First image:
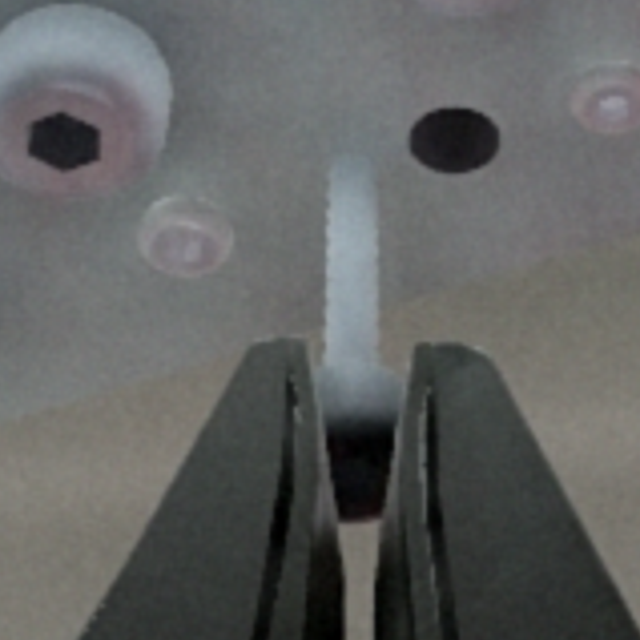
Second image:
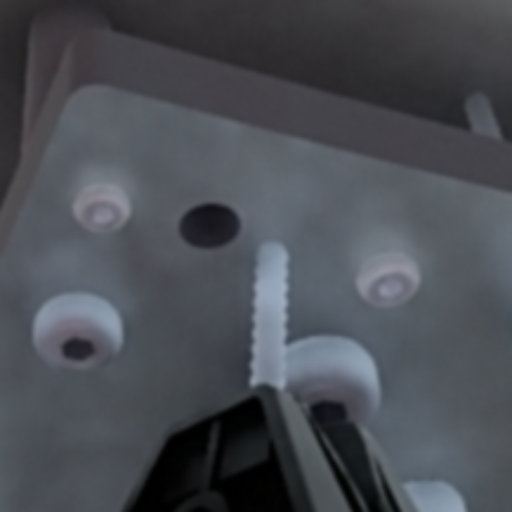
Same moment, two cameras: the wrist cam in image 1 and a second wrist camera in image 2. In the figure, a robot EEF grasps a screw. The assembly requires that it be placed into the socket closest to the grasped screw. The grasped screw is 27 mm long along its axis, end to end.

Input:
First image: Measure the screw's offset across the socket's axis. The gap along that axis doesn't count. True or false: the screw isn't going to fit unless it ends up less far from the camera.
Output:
True
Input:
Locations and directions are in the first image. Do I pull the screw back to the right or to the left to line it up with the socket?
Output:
right
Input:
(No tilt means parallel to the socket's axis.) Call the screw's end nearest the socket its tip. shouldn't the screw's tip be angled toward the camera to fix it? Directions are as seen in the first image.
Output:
yes
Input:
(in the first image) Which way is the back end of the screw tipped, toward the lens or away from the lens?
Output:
Toward the lens
